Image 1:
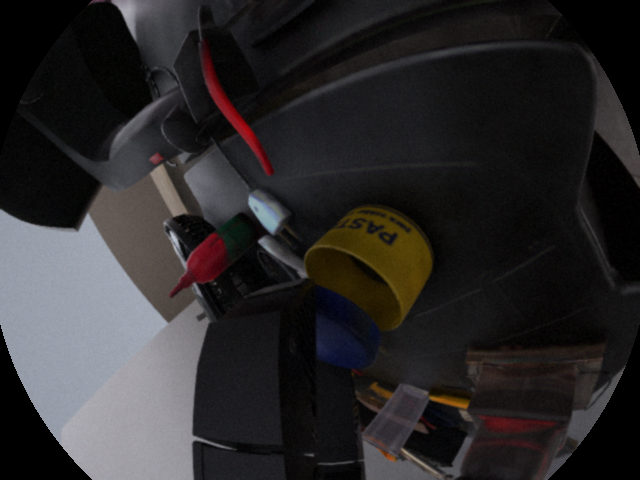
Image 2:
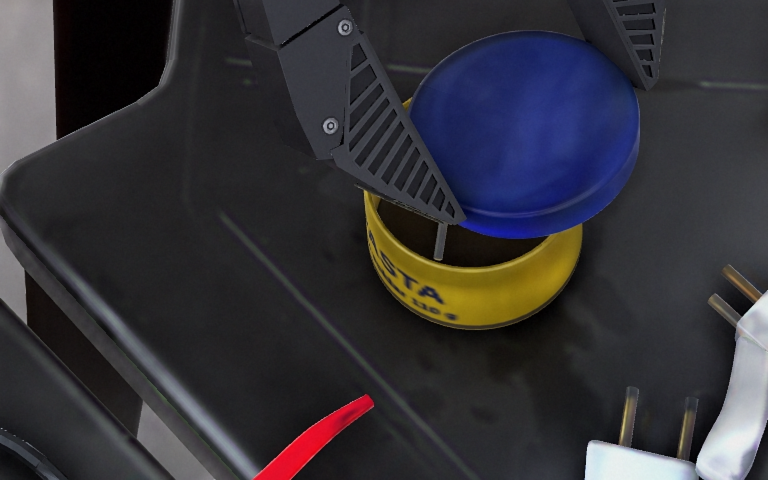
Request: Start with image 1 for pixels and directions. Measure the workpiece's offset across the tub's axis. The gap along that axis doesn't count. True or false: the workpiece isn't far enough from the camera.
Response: False
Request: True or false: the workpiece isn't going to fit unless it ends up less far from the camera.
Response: True
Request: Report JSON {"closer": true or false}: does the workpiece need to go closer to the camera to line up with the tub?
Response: {"closer": true}
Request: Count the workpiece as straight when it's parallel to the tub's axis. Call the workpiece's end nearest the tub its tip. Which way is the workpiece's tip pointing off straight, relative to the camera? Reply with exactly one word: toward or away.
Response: away
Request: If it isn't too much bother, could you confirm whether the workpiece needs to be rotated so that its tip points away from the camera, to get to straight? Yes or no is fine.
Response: No
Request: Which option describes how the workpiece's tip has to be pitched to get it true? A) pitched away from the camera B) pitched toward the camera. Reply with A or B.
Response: B
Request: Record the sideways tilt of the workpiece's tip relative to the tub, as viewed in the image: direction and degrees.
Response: Left, 9°
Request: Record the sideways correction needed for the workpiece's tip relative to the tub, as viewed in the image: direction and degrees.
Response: Right, 9°
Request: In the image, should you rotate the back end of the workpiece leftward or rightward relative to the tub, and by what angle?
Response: Leftward, 9°
